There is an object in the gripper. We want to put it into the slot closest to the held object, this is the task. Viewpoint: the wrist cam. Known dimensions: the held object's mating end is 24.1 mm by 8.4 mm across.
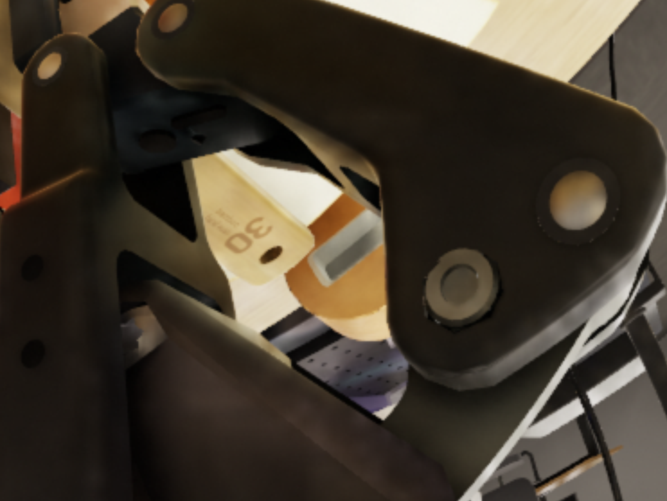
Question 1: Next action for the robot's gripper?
Move the object 18.5 mm to the right and 4.9 mm toward the top of the picture. Then guide it straight in.
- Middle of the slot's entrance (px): (353, 243)
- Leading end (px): (286, 261)
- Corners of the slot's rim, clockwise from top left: (310, 256), (376, 202), (397, 228), (328, 284)
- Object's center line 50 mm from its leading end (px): (215, 202)
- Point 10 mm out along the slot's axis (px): (344, 232)
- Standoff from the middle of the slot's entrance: 21.4 mm
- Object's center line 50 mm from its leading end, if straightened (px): (213, 199)
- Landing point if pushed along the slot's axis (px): (309, 280)
